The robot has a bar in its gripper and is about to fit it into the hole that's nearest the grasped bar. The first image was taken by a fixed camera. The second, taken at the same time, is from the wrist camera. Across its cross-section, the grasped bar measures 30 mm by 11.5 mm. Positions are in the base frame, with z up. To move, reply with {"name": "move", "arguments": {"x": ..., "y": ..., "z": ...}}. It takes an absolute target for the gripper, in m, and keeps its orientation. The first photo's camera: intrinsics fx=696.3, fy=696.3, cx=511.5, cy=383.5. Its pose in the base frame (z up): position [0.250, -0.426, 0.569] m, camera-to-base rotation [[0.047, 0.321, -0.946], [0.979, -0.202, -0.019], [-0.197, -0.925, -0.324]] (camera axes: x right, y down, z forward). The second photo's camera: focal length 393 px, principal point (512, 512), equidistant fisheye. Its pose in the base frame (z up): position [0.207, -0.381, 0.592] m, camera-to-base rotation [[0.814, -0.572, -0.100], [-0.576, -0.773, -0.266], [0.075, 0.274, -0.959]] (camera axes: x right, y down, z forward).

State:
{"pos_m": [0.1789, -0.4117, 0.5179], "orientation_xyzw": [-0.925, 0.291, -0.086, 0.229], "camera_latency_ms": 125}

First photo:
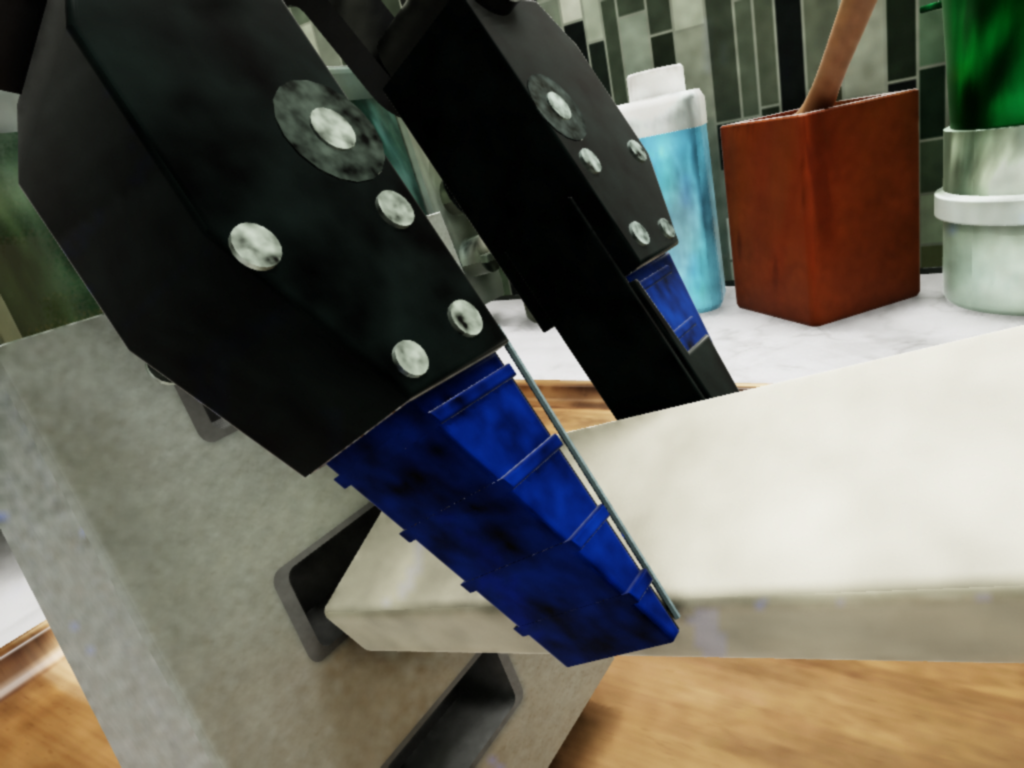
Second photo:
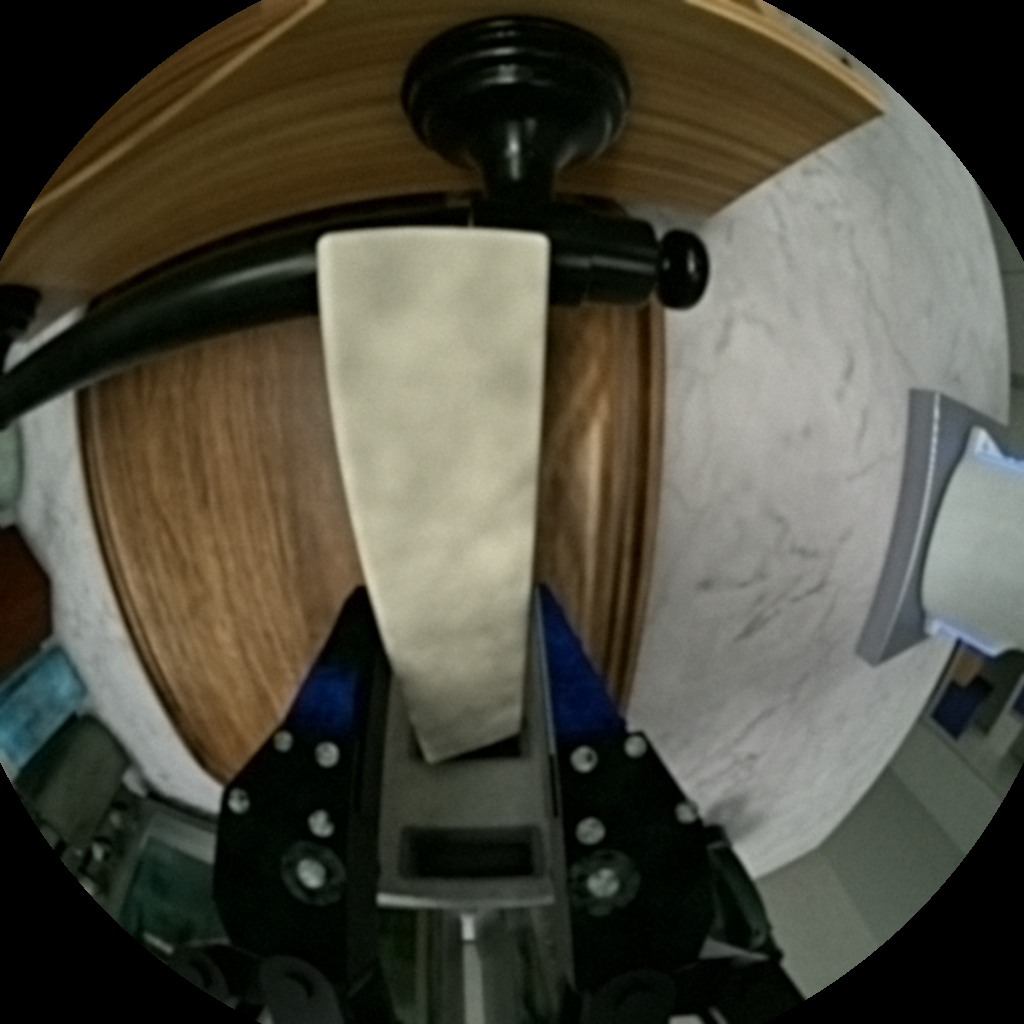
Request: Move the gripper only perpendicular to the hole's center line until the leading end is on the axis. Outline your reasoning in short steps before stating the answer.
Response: Now at [0.1789, -0.4117, 0.5179]
Move by [-0.0001, 0.0001, 0.0002]
x: 0.1789 - 0.0001 = 0.1788
y: -0.4117 + 0.0001 = -0.4116
z: 0.5179 + 0.0002 = 0.5181
Answer: {"name": "move", "arguments": {"x": 0.1788, "y": -0.4116, "z": 0.5181}}

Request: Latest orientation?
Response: [-0.925, 0.291, -0.086, 0.229]
